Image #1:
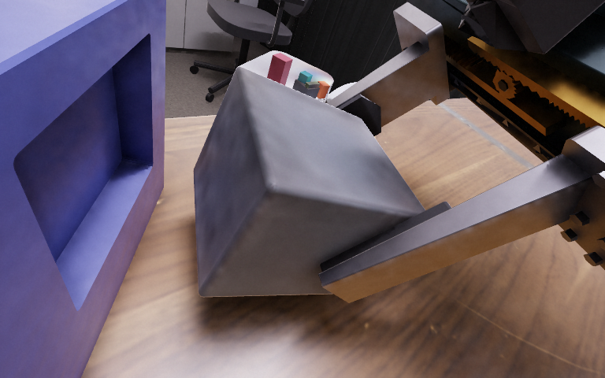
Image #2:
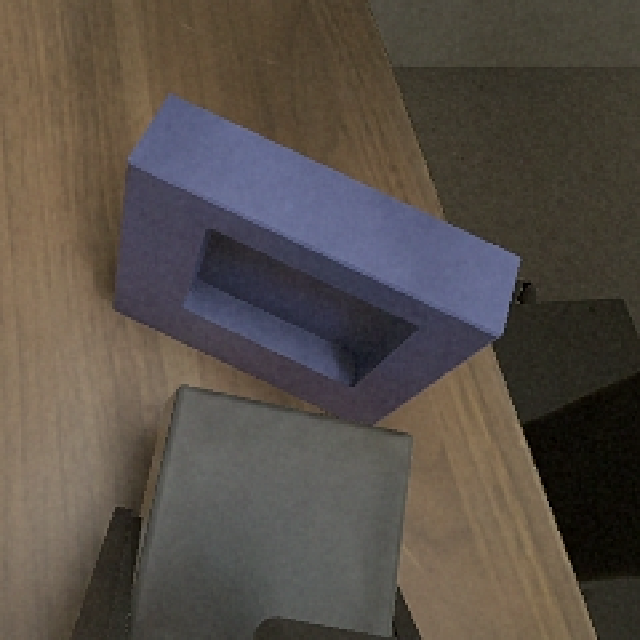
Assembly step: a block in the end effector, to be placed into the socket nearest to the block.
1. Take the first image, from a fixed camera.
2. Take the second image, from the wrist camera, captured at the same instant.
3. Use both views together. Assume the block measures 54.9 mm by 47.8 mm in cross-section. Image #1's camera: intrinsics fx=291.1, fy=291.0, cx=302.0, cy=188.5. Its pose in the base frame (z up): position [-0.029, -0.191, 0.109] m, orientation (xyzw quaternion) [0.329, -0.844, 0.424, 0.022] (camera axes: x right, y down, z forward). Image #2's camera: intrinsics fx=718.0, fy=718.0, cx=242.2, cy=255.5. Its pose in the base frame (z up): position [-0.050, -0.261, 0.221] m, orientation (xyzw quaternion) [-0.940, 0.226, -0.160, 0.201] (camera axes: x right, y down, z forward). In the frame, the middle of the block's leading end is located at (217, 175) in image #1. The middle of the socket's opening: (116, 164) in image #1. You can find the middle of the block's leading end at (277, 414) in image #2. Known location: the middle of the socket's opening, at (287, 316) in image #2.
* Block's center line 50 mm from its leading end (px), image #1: (341, 200)
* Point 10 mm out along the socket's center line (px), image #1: (158, 172)
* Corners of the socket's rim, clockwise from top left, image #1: (10, 160), (150, 31), (153, 165), (77, 313)
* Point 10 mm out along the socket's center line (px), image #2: (274, 348)
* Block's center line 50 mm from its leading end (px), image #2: (239, 629)
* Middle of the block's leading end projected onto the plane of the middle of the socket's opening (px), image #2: (309, 333)
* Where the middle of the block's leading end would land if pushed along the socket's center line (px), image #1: (128, 156)
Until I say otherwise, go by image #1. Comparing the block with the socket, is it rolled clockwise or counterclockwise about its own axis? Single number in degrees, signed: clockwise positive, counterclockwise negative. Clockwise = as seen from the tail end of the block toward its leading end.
2
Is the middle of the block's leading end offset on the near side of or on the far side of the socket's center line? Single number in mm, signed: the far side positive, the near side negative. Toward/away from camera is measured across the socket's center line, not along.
8
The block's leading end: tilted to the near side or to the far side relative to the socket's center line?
Near side
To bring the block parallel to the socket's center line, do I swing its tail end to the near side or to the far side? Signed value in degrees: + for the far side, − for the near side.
-18
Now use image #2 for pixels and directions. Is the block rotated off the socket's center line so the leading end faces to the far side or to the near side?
Near side
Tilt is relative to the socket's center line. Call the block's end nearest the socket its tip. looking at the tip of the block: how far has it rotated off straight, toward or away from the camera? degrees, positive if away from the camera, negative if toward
-14°
